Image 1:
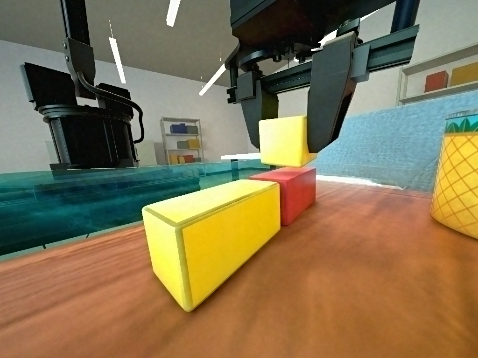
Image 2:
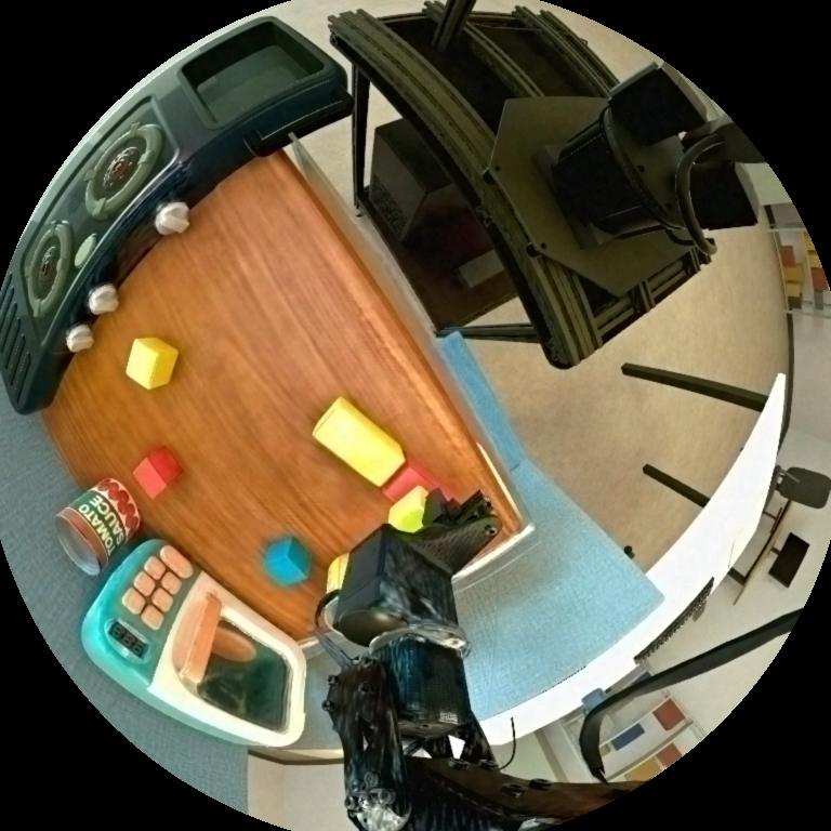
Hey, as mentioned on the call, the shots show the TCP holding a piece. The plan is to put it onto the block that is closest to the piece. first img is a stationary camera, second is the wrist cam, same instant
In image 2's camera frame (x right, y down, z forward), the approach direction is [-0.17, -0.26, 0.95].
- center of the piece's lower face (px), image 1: [288, 161]
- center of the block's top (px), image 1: [285, 171]
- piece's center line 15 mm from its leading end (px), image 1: [289, 139]
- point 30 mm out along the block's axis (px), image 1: [284, 131]
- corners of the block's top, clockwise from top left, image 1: [245, 177], [284, 166], [317, 167], [286, 180]
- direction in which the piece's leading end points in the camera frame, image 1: [0.10, 0.93, 0.35]
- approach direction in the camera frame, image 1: [0.07, 0.98, 0.17]
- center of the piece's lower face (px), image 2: [418, 509]
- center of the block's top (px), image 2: [426, 502]
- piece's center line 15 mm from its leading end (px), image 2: [418, 520]
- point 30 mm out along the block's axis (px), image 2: [435, 525]
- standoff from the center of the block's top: 8.5 mm
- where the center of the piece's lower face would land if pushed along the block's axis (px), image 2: [416, 503]
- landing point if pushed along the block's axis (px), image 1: [288, 172]
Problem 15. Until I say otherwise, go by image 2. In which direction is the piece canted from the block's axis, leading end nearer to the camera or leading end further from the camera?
further
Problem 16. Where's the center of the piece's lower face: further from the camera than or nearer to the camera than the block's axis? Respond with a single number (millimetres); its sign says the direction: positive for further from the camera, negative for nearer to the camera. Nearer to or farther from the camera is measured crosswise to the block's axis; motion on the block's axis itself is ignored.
-2.3
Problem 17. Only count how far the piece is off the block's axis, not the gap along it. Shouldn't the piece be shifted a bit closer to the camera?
No
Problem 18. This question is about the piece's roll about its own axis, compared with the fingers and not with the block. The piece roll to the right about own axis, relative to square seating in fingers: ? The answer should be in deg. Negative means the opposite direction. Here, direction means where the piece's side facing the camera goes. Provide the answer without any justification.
1
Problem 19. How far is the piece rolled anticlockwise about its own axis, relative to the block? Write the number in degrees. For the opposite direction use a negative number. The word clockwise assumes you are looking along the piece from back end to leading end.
-3
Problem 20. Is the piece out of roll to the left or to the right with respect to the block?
right
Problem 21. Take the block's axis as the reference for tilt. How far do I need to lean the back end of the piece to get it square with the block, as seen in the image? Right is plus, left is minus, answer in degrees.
9°
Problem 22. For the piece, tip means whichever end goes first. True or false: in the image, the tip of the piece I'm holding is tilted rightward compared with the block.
True
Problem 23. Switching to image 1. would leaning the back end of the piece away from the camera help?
yes
